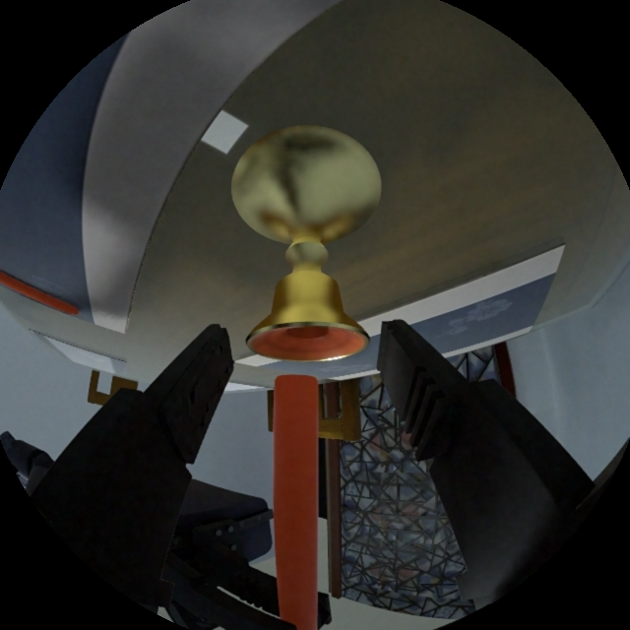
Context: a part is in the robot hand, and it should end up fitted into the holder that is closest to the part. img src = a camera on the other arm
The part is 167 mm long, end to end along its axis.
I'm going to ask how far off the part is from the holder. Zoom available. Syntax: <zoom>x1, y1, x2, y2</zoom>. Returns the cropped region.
<zoom>130, 220, 400, 490</zoom>
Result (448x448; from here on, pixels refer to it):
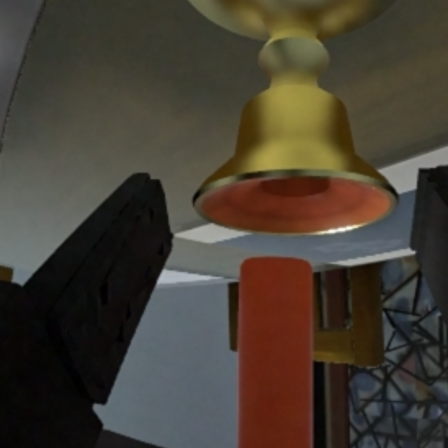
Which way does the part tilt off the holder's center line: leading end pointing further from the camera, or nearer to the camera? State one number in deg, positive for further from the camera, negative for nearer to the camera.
0.3
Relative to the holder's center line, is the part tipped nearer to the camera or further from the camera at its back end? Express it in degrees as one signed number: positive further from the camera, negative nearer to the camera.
-0.3
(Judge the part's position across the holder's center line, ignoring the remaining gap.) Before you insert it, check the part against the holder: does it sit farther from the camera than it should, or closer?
Closer
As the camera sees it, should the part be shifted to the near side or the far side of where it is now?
the far side
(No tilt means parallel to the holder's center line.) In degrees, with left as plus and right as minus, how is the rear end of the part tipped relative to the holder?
+1.5°
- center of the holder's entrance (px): [295, 213]
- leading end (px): [276, 262]
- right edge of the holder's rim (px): [384, 211]
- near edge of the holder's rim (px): [298, 180]
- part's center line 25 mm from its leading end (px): [275, 415]
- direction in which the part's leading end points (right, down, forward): [0.00, -0.91, 0.42]
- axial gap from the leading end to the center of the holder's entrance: 8.7 mm
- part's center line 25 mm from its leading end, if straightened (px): [279, 415]
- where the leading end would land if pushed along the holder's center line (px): [276, 210]
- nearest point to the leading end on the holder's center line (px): [296, 263]
